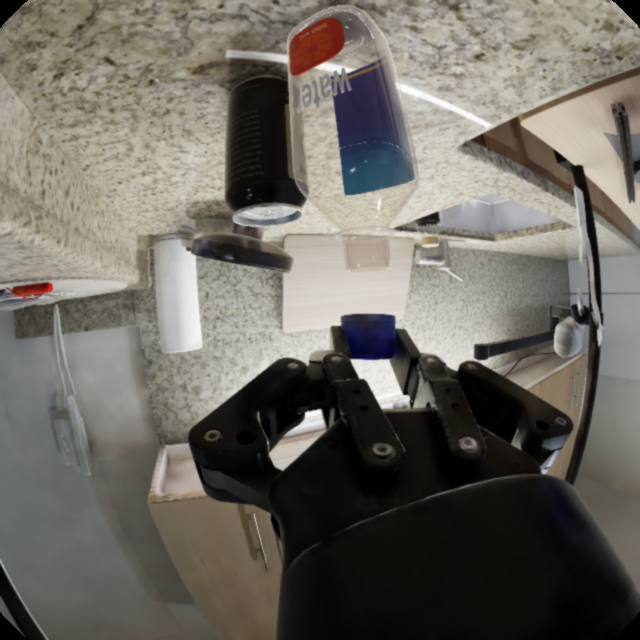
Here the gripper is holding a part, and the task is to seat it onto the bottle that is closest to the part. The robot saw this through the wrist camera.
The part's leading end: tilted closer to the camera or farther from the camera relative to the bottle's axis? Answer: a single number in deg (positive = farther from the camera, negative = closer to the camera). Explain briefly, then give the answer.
If it were straight, the part would be seen about 94° from end-on
It's seen about 84° from end-on
Its rear end leans 94 - 84 = 10° closer to the camera, so its leading end points farther from the camera
=> 10

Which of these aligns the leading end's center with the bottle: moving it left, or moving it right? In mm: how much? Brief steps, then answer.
Leading end at (368, 316), bottle at (368, 269)
Gap along the axis ≈ 25.1 mm
Pushed straight on, it lands at (364, 271)
Its miss has a component of 3.8 px left
Scale that way ≈ 1.85 px/mm
Offset = 3.8 / 1.85 = 2.1 mm
=> 2.1 mm right

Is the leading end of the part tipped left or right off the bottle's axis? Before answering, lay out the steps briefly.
Leading end at (368, 316)
20 mm back along its center line: (367, 352)
If it were straight, that would be at (370, 352)
The difference has a component of 2.2 px left
At about 1.79 px/mm, that's 2.2 / 1.79 = 1.2 mm
Its rear end leans asin(1.2 / 20) = 3° that way, so its leading end points right
=> right
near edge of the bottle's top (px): (368, 267)
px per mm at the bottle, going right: 1.9
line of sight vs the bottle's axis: 85°
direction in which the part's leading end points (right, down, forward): [0.01, -1.00, 0.10]
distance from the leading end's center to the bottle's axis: 8.4 mm
